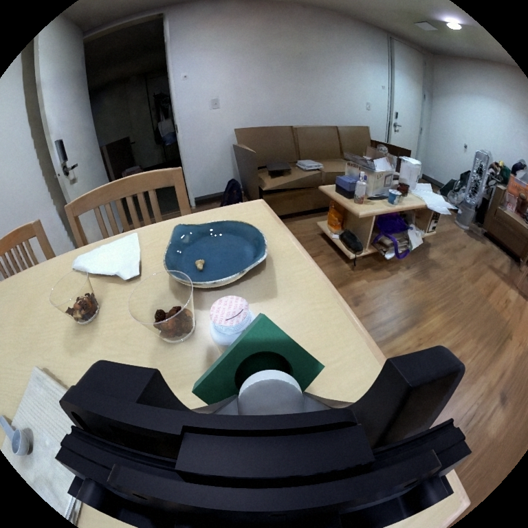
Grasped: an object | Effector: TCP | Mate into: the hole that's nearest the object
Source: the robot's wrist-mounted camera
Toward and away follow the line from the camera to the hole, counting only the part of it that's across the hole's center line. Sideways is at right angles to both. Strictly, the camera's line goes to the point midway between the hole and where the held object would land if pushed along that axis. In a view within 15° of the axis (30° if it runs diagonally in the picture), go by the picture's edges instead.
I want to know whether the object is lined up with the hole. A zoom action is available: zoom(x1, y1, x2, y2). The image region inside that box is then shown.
zoom(200, 320, 340, 460)
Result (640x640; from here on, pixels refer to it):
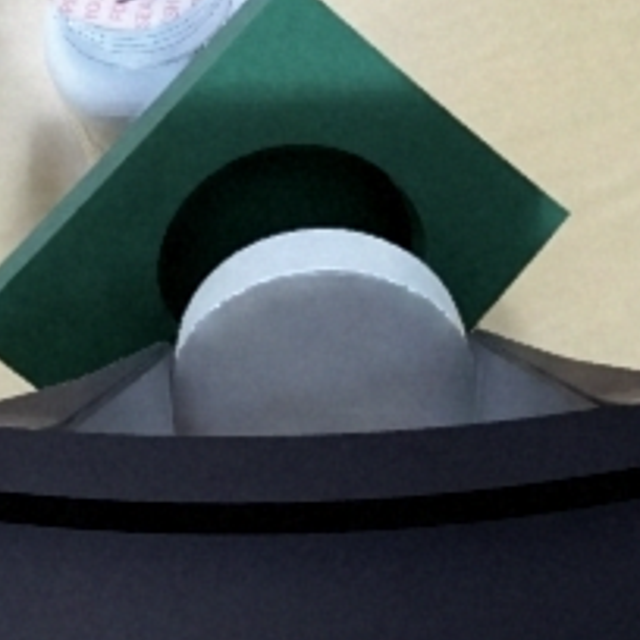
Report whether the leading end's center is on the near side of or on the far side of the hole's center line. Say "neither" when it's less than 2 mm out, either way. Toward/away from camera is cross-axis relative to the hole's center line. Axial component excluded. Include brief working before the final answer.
Leading end at (321, 355), hole at (295, 273)
Gap along the axis ≈ 15.2 mm
Pushed straight in, it lands at (303, 320)
Its miss has a component of 45.7 px to the far side
Scale that way ≈ 5.25 px/mm
Offset = 45.7 / 5.25 = 8.7 mm
Answer: Far side
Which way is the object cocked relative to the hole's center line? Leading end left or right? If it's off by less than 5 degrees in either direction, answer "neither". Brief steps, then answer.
Leading end at (321, 355)
10 mm back along its center line: (322, 384)
If it were straight, that would be at (334, 381)
The difference has a component of 11.6 px left
At about 6.79 px/mm, that's 11.6 / 6.79 = 1.7 mm
Its tail end leans asin(1.7 / 10) = 10° that way, so its leading end points right
Answer: Right
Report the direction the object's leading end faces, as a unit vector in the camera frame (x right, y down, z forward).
[0.00, 0.14, 0.99]
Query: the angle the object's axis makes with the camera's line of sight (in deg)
27 degrees
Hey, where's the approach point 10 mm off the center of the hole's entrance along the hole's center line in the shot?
(307, 293)
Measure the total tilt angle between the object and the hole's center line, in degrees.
10 degrees
